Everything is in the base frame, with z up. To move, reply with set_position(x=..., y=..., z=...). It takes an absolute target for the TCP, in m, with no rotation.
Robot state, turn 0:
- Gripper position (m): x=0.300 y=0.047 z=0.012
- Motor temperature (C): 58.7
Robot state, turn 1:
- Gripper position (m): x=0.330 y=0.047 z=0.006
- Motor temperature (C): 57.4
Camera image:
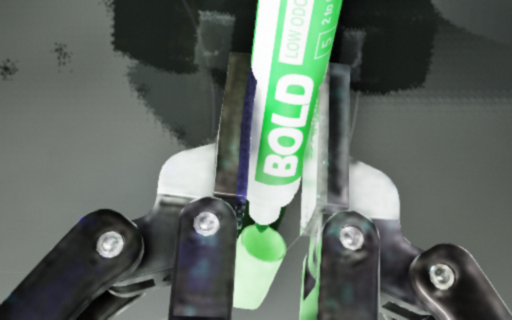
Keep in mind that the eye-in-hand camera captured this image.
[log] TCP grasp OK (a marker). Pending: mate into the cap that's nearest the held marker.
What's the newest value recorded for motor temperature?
57.4 C
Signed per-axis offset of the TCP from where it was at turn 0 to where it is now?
x=0.030 y=0.000 z=-0.006
